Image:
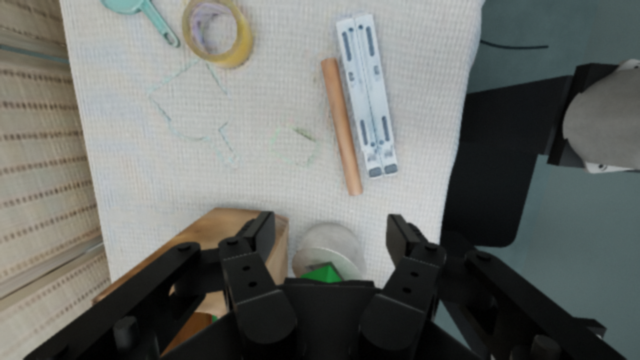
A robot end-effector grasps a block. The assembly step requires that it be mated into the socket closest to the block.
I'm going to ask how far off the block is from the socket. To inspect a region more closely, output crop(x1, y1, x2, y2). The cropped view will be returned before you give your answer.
crop(270, 240, 370, 340)
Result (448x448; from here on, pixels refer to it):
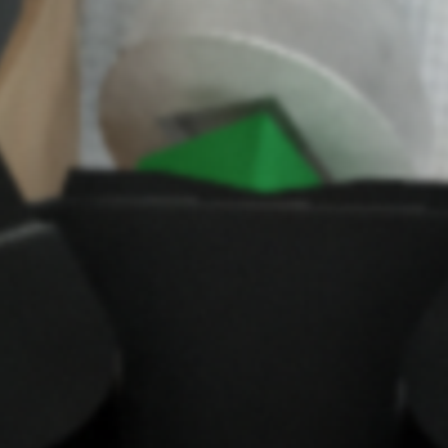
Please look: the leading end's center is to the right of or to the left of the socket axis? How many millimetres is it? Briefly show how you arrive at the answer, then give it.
Leading end at (242, 187), socket at (251, 162)
Gap along the axis ≈ 14.6 mm
Pushed straight in, it lands at (254, 158)
Its miss has a component of 1.6 px to the right
Scale that way ≈ 2.46 px/mm
Offset = 1.6 / 2.46 = 0.7 mm
=> Right, 0.7 mm
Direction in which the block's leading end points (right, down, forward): [0.16, -0.46, 0.87]
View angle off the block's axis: 51°
